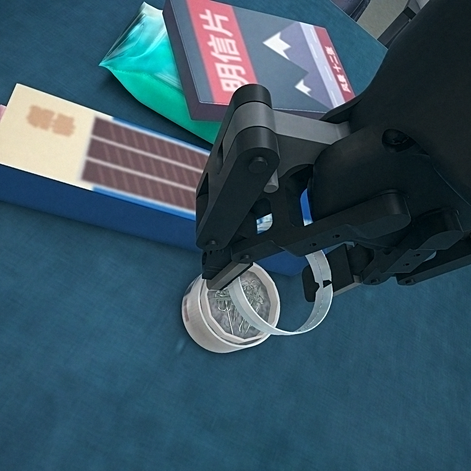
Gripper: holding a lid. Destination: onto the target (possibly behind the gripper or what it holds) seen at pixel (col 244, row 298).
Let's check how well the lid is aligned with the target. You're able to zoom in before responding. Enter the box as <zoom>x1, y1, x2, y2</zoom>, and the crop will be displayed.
<zoom>190, 220, 360, 390</zoom>
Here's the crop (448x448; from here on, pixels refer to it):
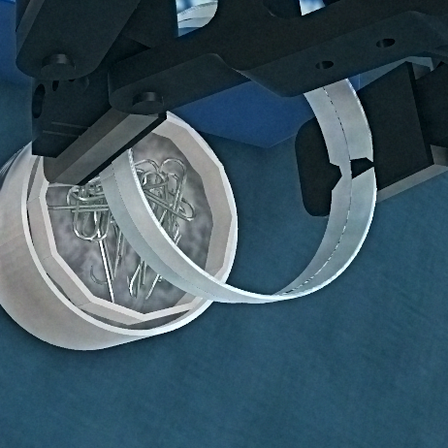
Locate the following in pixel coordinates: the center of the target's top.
(142, 207)
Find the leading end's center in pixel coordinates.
(221, 158)
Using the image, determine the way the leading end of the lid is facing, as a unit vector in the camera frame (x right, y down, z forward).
[-0.47, 0.33, 0.82]
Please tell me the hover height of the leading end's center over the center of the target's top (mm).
34.1 mm
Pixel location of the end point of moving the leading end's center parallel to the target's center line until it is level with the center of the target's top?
(147, 196)
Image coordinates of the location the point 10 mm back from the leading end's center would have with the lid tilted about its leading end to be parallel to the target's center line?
(246, 145)
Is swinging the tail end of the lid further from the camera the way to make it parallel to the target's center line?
no
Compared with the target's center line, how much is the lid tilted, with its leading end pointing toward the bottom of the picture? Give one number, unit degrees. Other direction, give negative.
-3
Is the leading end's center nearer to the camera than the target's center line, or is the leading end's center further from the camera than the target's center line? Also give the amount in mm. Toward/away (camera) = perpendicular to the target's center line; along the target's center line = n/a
further, 2.4 mm
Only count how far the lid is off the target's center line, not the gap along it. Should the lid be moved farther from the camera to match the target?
No
